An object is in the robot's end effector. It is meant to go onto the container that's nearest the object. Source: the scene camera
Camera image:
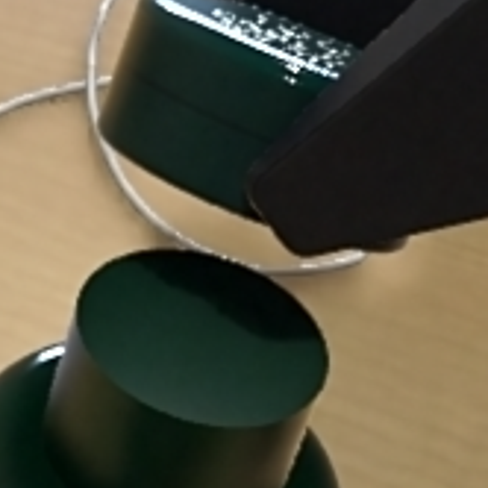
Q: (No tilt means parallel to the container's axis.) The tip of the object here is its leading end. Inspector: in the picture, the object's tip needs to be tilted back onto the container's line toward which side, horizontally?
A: Right

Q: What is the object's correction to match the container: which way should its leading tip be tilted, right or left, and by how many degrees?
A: Right, 2 degrees

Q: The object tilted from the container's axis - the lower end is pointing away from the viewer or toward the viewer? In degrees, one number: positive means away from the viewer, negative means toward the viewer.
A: -25

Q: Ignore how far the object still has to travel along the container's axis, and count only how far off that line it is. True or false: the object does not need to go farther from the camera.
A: True
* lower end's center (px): (251, 186)
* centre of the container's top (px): (204, 333)
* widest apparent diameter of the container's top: 263 px
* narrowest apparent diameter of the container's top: 167 px
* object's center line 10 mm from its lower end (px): (281, 108)
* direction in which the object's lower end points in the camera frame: [-0.37, 0.89, 0.25]
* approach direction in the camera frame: [-0.31, 0.71, 0.64]
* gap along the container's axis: 13.9 mm
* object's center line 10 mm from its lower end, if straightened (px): (274, 120)
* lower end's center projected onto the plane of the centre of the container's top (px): (221, 273)
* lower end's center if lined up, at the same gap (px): (234, 245)
